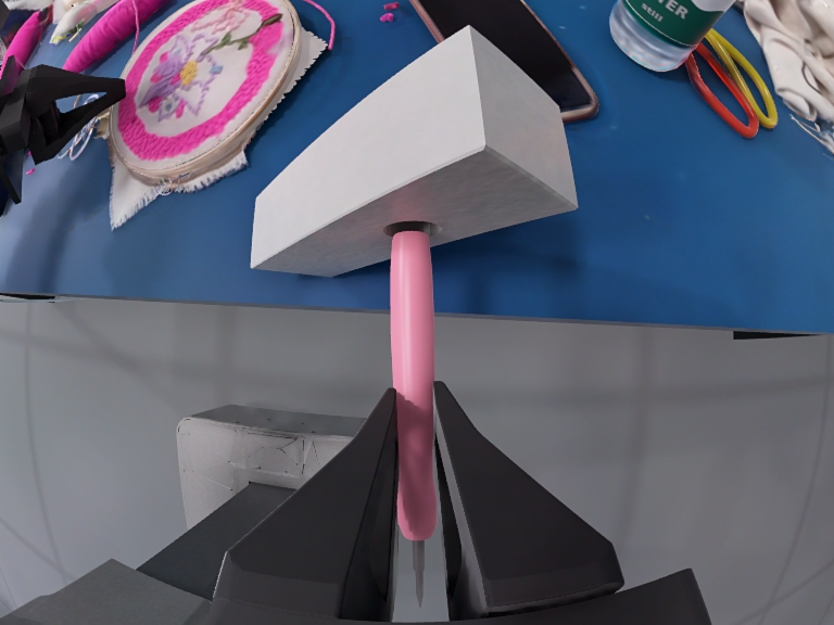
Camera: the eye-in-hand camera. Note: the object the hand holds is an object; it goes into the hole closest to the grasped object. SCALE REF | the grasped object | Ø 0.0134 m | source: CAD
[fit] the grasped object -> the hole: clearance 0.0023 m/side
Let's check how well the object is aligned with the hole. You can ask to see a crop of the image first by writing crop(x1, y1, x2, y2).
crop(310, 190, 500, 380)
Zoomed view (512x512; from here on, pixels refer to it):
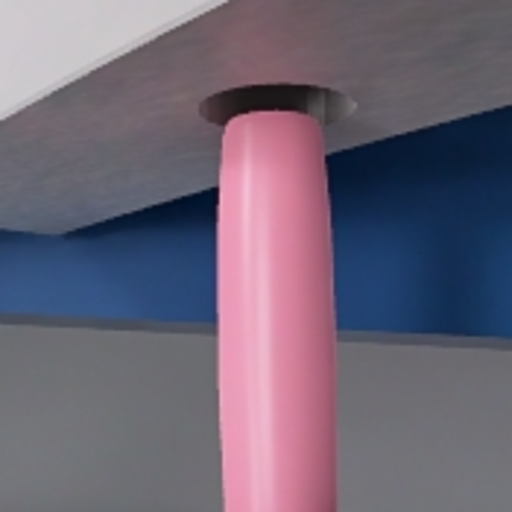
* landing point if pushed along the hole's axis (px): (272, 120)
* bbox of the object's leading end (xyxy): [222, 109, 321, 136]
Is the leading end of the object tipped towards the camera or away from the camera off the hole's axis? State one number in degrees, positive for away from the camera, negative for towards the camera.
-0.7
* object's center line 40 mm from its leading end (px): (280, 465)
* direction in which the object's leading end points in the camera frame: [-0.02, -1.00, 0.07]
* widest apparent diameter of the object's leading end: 99 px
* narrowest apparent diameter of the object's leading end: 28 px
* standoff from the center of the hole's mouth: 0 mm
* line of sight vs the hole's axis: 72.2°
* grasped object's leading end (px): (272, 123)
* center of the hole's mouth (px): (276, 109)
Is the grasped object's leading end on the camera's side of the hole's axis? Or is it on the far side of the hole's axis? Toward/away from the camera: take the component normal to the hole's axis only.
far side
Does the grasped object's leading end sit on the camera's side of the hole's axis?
no
